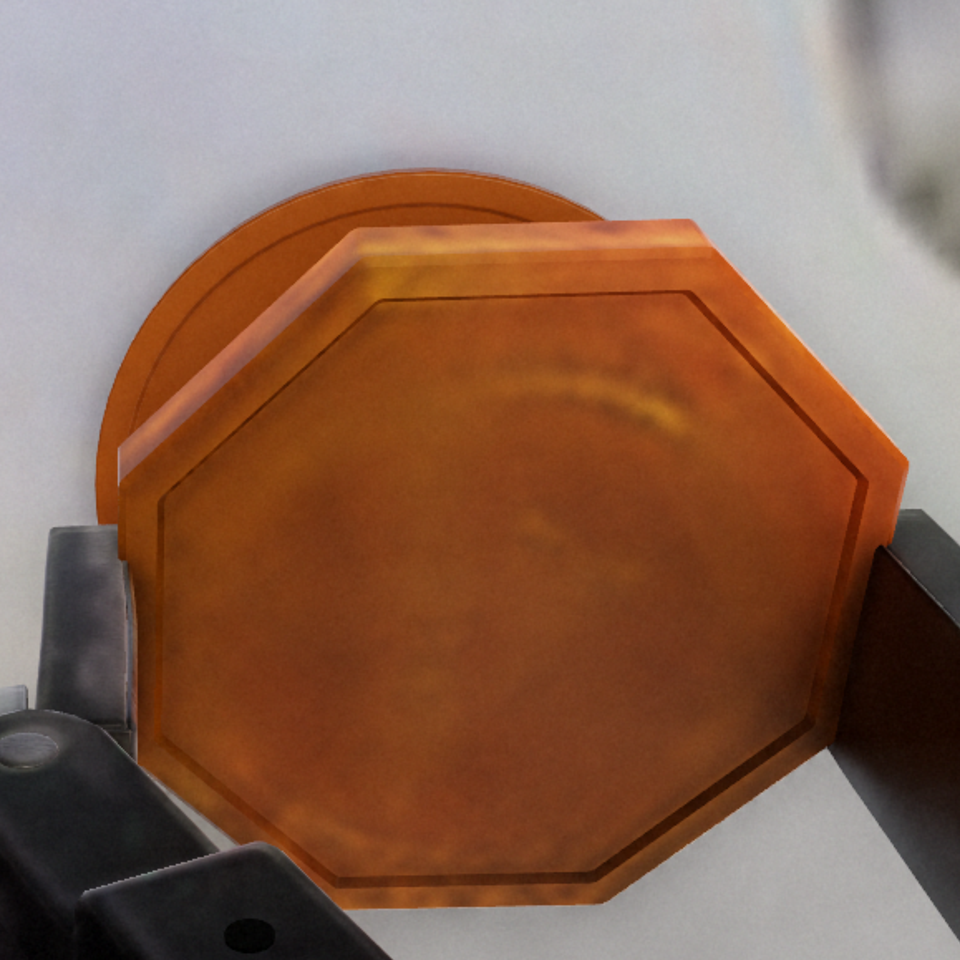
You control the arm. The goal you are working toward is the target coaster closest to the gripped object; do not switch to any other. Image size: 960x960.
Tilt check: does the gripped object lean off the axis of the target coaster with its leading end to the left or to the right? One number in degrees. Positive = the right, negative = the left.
-4

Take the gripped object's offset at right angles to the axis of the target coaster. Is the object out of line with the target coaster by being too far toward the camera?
Yes

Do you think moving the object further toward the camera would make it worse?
Yes

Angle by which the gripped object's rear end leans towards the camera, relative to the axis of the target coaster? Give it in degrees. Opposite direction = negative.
-12

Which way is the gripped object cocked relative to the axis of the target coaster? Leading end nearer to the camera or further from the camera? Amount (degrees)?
nearer, 12°

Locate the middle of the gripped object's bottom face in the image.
[481, 571]

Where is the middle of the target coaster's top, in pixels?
[414, 497]

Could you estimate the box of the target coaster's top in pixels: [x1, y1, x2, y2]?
[93, 175, 747, 783]

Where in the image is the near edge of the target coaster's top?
[365, 174]

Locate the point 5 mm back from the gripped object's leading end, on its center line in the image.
[491, 602]

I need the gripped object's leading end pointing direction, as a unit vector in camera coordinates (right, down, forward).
[0.02, -0.51, 0.86]

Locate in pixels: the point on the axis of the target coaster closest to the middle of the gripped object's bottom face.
[426, 612]

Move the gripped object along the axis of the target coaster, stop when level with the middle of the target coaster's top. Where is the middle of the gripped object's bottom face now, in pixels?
[460, 461]
